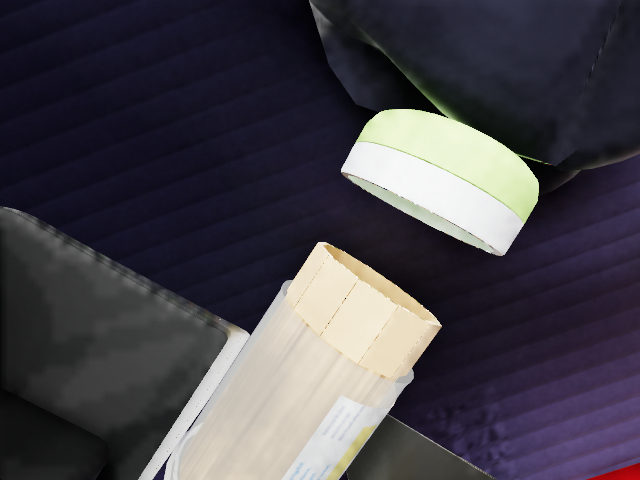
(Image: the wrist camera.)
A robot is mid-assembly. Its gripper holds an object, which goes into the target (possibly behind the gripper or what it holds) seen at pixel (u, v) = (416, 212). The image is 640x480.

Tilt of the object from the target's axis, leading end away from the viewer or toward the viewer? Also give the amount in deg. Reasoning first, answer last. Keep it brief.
If it were straight, the object would be seen about 99° from end-on
It's seen about 96° from end-on
Its tail end leans 99 - 96 = 3° toward the viewer, so its leading end points away from the viewer
So: Away, 3°
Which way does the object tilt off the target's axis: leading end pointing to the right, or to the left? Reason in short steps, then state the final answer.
Leading end at [377, 280]
50 mm back along its center line: [282, 419]
If it were straight, that would be at [294, 422]
The difference has a component of 12.4 px to the left
At about 3.46 px/mm, that's 12.4 / 3.46 = 3.6 mm
Its tail end leans asin(3.6 / 50) = 4° that way, so its leading end points to the right
So: Right
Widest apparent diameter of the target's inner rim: 164 px
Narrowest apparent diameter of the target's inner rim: 12 px
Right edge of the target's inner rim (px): [491, 251]
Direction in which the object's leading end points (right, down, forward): [0.54, -0.83, -0.11]
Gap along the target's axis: 20.9 mm
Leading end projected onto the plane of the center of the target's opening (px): [416, 213]
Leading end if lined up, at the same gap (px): [376, 280]
